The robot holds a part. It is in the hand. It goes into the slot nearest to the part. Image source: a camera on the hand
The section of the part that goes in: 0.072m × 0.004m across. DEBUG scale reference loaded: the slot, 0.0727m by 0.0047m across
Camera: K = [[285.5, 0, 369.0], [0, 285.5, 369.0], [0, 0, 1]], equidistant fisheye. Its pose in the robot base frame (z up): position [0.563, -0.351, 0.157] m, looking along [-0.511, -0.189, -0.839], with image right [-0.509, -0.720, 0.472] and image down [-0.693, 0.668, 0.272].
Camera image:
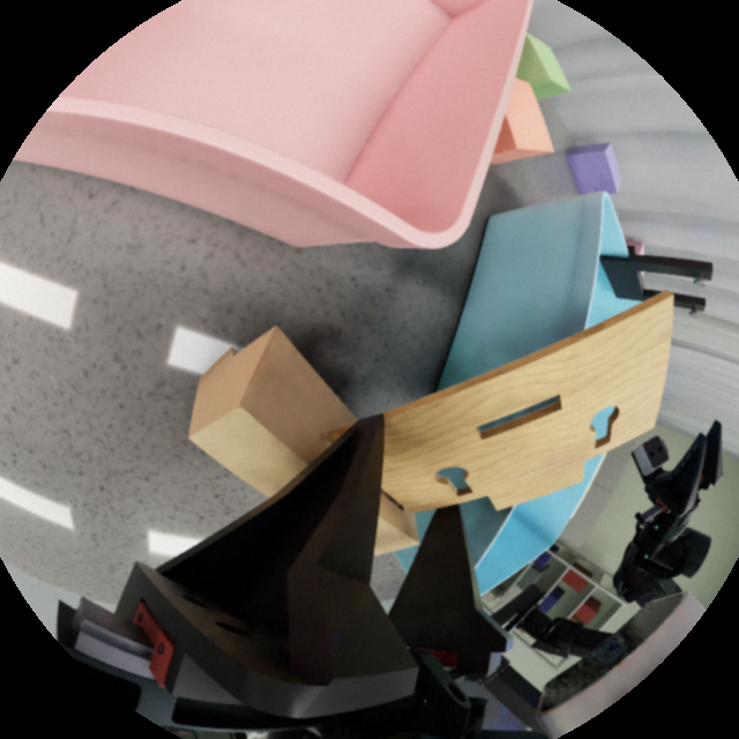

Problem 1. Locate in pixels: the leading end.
(376, 480)

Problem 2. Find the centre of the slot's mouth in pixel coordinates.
(369, 479)

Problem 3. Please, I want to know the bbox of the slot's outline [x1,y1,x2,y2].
[320, 431, 403, 511]

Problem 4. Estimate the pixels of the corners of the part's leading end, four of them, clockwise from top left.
(328, 431), (411, 506), (411, 513), (326, 439)

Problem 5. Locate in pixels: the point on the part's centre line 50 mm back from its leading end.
(486, 450)

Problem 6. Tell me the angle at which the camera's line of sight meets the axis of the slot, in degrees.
66°

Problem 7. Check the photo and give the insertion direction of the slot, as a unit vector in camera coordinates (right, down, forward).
[-0.86, 0.45, 0.25]

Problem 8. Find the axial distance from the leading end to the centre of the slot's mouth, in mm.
3.9 mm

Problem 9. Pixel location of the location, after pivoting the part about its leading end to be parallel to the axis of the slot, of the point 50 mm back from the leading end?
(482, 436)

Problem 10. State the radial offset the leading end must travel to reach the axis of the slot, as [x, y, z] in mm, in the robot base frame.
[-0.1, -1.1, -1.9]

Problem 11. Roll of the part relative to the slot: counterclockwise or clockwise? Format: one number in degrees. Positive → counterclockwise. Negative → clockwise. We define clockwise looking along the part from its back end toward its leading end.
-2

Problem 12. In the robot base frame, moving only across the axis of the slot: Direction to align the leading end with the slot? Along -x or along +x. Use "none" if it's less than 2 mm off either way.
none

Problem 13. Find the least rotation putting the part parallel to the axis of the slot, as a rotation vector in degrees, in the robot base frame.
[10, -1, -2]

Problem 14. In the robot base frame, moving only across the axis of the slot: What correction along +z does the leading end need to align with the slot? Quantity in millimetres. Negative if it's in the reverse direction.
-1.9

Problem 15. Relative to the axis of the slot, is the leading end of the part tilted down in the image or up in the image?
up

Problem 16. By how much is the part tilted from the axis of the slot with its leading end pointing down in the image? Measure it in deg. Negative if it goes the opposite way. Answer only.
-6

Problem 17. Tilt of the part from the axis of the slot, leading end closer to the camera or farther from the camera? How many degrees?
farther, 7°
